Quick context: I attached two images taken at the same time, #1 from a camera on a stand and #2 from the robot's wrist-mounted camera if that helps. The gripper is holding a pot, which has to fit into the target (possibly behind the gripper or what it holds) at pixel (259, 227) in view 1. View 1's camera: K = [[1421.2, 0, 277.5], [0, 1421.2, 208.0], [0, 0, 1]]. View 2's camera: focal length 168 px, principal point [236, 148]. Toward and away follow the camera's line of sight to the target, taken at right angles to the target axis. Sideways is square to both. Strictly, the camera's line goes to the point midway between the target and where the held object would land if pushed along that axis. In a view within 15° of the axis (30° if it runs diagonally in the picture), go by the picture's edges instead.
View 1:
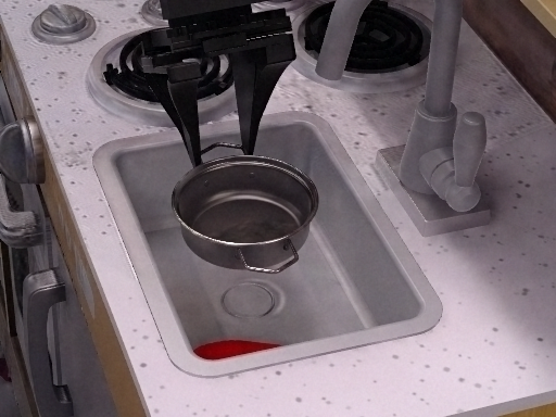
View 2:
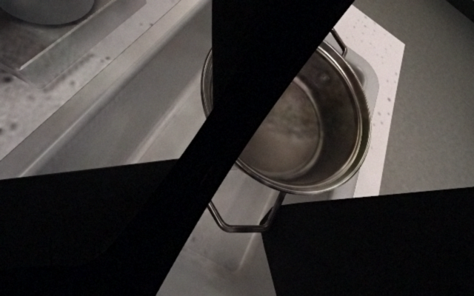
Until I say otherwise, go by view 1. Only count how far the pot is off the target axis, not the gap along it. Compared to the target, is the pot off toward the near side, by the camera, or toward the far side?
Toward the near side, 12 mm.

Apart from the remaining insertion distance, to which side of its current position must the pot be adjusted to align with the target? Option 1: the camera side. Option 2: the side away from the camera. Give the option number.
2

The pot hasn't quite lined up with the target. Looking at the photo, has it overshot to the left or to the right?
It has overshot to the left.

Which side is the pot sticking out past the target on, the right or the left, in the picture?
left

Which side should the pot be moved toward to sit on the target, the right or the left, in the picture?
right
